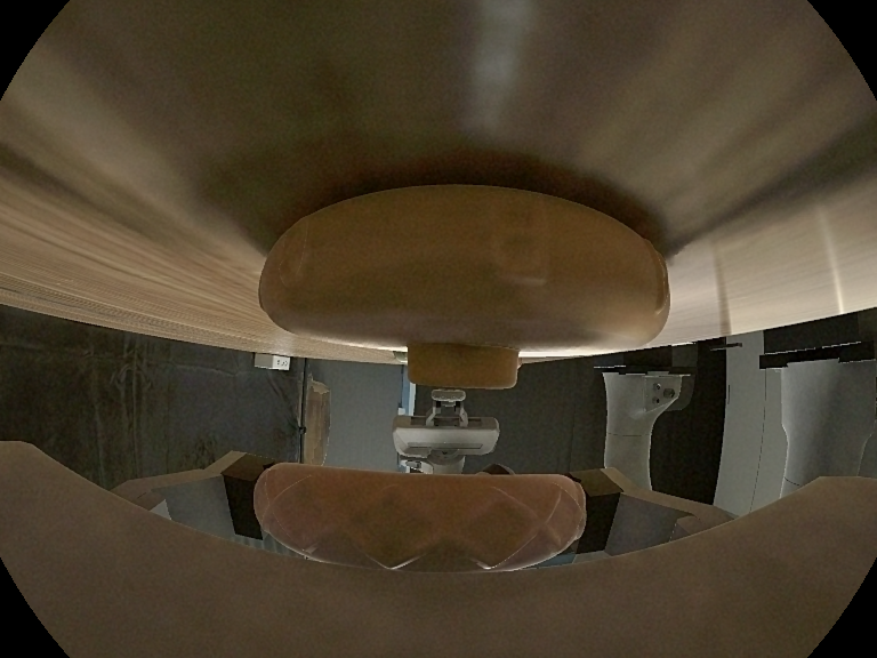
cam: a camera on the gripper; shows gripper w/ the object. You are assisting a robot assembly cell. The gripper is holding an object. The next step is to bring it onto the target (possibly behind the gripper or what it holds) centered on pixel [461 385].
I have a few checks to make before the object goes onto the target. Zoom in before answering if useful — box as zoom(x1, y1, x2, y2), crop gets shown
zoom(130, 138, 650, 658)
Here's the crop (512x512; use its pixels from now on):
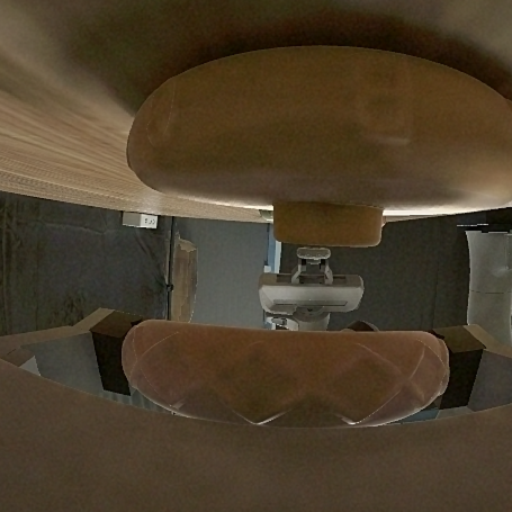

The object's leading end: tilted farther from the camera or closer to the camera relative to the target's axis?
Farther

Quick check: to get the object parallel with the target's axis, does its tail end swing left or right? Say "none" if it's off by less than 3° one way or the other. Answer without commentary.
none

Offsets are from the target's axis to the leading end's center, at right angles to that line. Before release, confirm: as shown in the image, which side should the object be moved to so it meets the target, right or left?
Right

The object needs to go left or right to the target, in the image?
Right

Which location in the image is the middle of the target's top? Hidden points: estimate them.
(326, 244)

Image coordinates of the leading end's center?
(287, 333)

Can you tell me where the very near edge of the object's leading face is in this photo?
(273, 328)

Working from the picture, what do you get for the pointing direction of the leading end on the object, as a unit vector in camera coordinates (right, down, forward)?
[0.03, -0.90, 0.44]

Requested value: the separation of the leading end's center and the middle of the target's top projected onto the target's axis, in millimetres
23 mm

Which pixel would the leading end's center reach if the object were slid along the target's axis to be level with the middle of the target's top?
(291, 242)

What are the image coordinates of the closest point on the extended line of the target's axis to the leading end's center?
(321, 335)
